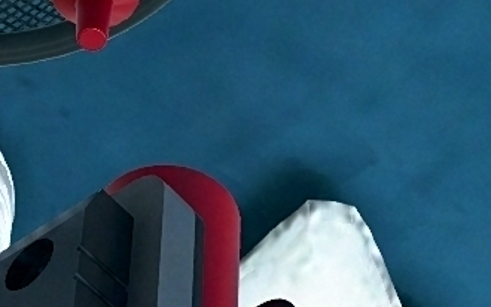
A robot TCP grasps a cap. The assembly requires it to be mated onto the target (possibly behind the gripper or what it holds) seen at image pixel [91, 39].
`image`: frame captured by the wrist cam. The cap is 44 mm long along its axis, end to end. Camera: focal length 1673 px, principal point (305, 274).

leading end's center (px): (166, 222)
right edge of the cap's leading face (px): (240, 226)
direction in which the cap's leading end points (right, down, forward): [-0.05, -0.67, 0.74]
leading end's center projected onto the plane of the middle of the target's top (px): (172, 59)
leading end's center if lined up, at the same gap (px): (74, 202)
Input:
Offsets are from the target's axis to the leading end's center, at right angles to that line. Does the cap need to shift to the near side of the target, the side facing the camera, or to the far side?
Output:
near
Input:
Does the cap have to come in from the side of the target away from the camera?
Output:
Yes
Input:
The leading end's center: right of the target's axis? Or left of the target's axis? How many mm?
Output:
right, 11 mm
